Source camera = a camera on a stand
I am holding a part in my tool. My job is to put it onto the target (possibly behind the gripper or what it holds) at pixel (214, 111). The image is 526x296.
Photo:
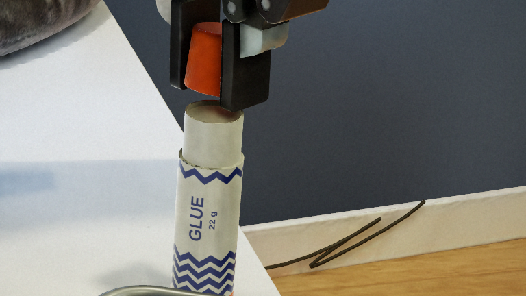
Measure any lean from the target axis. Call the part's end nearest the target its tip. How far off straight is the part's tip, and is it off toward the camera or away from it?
9°, toward the camera
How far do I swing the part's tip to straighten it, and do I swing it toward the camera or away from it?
9°, away from the camera
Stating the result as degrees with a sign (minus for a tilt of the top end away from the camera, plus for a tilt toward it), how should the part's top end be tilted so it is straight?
+9°
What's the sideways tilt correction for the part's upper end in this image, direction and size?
Left, 5°
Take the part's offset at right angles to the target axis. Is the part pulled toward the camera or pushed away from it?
pushed
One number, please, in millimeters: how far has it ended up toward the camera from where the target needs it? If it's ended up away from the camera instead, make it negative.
-13.2 mm
